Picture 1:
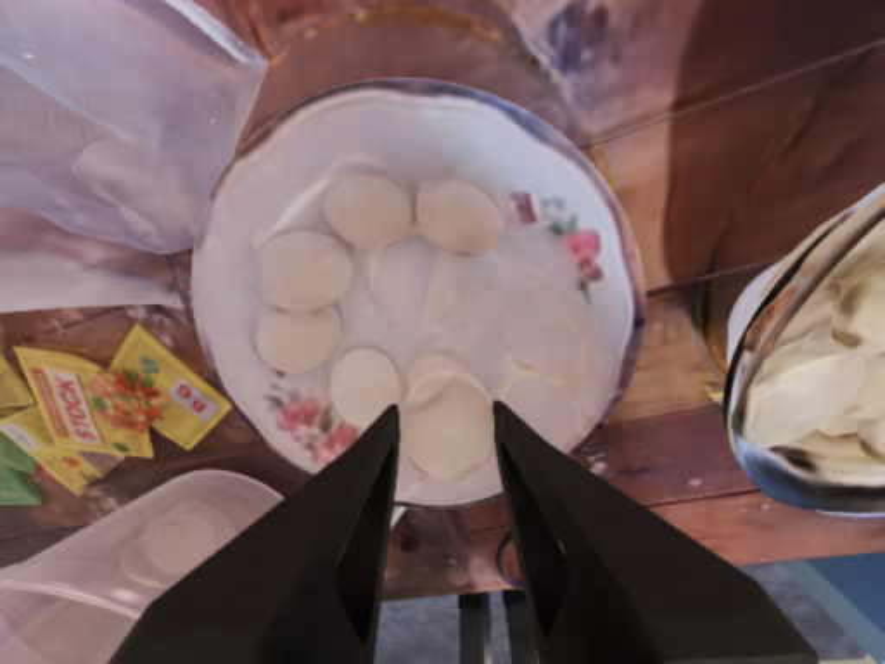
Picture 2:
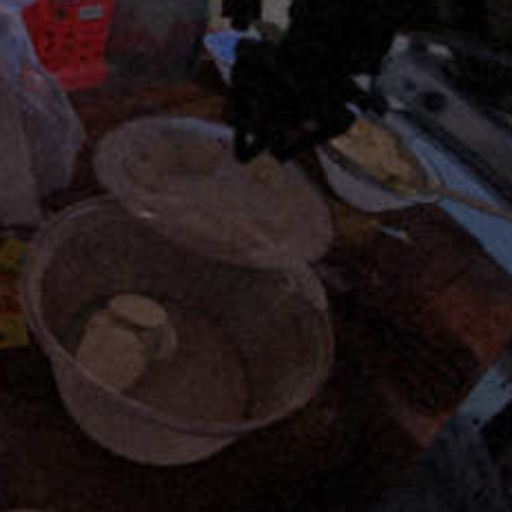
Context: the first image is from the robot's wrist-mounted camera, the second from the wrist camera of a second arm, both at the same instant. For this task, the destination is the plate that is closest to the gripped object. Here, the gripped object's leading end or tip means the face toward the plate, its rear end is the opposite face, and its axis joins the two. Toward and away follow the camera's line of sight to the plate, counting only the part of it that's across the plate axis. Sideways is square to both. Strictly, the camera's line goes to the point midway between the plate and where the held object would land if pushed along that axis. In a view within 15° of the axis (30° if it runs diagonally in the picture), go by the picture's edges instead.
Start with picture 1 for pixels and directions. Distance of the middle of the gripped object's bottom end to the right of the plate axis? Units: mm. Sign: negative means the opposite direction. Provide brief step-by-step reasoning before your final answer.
Leading end at (446, 426), plate at (411, 363)
Gap along the axis ≈ 29.0 mm
Pushed straight in, it lands at (449, 389)
Its miss has a component of 42.6 px to the right
Scale that way ≈ 1.89 px/mm
Offset = 42.6 / 1.89 = 22.5 mm
Answer: 22.5
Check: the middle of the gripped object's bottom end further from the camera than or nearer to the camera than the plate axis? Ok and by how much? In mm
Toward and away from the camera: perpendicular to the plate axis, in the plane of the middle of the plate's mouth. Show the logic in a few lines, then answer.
Picture 1: leading end at (446, 426), plate at (411, 363)
Picture 2: leading end at (261, 168), plate at (223, 185)
Let g be the gap along the axis, d the offset away from picture 1's camera, and s the offset to the right in picture 1
s ≈ 22.5 mm
In picture 1 it looks 20.1 mm out along the axis: 0.48 g + 0.87 d - 0.15 s = 20.1
In picture 2 it looks 26.2 mm out along the axis: 0.86 g - 0.44 d + 0.28 s = 26.2
Solving: g = 28.8 mm, d = 11.1 mm
Answer: 11.1 mm further
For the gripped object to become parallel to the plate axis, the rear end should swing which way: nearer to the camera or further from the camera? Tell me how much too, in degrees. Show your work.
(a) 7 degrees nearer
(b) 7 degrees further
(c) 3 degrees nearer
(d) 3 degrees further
If it were straight, the gripped object would be seen about 40° from end-on
It's seen about 47° from end-on
Its rear end leans 47 - 40 = 7° further from the camera, so its leading end points nearer to the camera
Answer: a
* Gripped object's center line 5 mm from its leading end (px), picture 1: (446, 435)
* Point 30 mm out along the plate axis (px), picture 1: (398, 395)
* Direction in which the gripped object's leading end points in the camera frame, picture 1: [0.06, -0.46, 0.89]
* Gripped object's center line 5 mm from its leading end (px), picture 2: (263, 164)
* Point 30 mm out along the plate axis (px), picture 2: (233, 158)
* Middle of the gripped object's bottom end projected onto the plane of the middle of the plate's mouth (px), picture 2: (251, 194)
